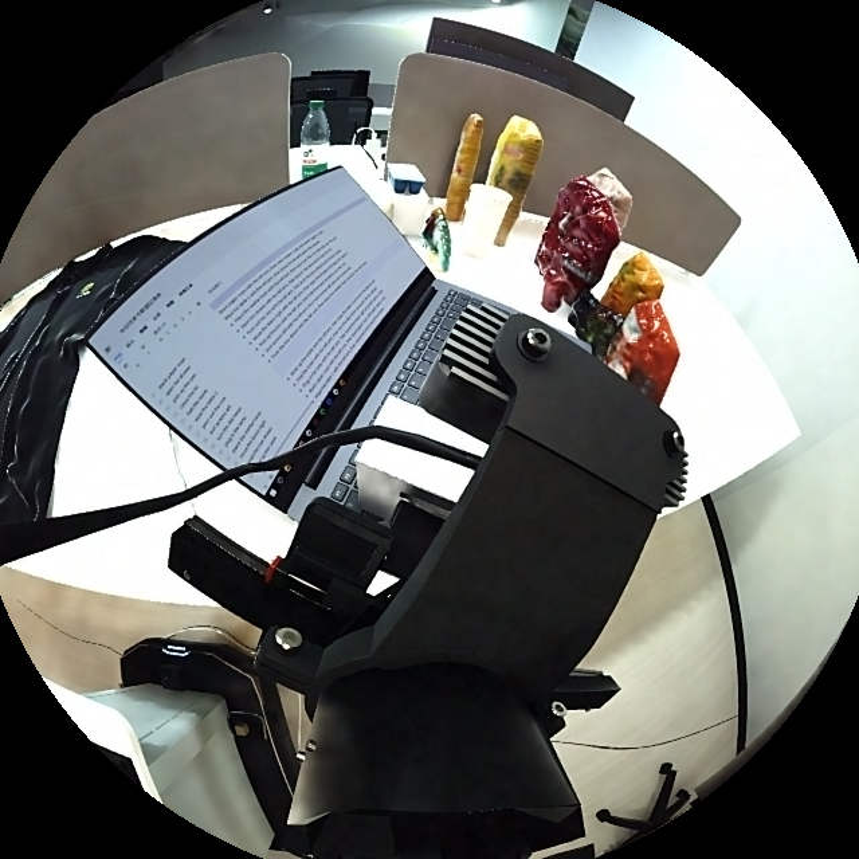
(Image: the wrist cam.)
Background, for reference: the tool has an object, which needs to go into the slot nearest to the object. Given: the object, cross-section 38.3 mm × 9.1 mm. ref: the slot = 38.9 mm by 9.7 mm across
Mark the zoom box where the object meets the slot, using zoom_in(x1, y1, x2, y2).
zoom_in(350, 470, 500, 620)
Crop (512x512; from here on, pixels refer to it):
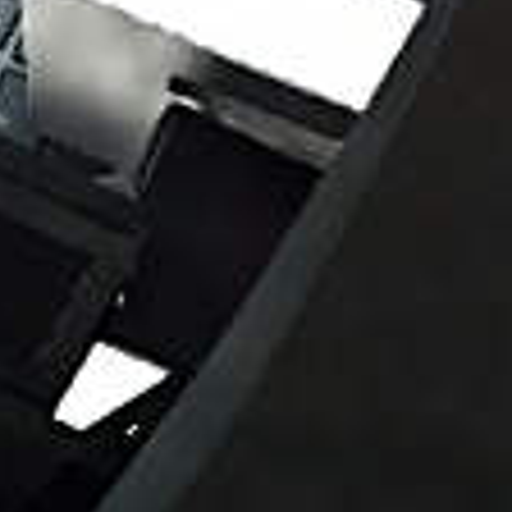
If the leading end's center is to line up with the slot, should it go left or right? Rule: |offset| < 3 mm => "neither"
neither
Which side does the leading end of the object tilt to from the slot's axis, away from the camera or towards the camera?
Away
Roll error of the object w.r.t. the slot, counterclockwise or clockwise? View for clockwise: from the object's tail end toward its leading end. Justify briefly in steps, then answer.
Across its leading end, its midline runs from (165, 104) to (368, 200)
Matched to the slot, that would run from (162, 110) to (374, 195)
So it's rolled about 9° clockwise
Answer: Clockwise
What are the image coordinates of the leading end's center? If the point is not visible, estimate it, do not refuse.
(269, 154)
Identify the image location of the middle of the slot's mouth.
(279, 127)
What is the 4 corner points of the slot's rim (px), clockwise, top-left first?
(171, 73), (397, 164), (381, 177), (165, 90)
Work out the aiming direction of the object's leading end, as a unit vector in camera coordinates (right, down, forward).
[0.31, -0.73, 0.61]
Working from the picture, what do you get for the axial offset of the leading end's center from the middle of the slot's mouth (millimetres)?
3.5 mm
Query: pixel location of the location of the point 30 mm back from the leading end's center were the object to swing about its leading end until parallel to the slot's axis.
(203, 321)
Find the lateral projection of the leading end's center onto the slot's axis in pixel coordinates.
(272, 147)
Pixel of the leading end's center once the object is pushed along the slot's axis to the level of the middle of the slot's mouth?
(276, 135)
